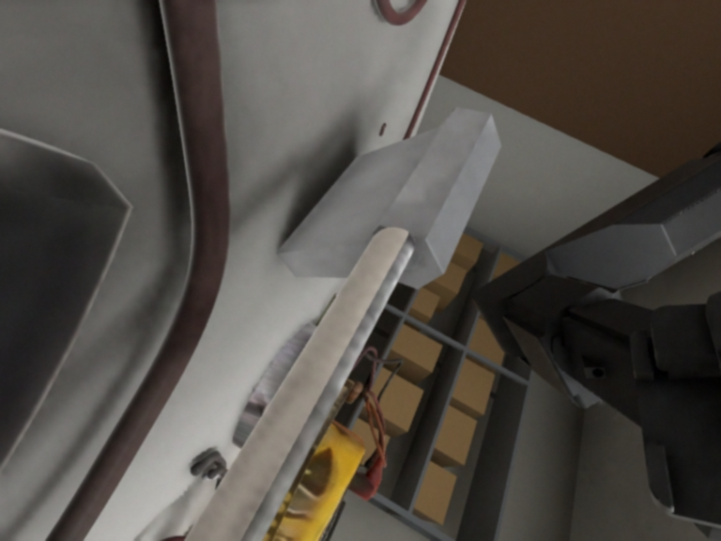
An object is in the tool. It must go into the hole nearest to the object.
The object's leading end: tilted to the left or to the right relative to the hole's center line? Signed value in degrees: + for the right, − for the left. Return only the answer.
-1

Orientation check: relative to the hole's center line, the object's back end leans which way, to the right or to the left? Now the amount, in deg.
1 degree right

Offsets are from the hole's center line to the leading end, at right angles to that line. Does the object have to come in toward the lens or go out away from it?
out

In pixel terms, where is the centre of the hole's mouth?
(400, 259)

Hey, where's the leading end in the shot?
(395, 235)

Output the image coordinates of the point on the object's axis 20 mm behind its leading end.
(351, 311)

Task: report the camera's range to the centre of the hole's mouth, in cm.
7.9 cm

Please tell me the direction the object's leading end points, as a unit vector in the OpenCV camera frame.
[0.44, -0.72, 0.54]

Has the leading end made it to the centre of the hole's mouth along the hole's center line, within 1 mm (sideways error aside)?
yes

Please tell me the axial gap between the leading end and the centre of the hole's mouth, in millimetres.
0.7

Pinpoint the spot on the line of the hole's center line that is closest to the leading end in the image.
(398, 261)

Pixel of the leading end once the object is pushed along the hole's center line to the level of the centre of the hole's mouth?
(397, 233)

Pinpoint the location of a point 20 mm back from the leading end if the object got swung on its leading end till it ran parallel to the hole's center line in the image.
(350, 311)
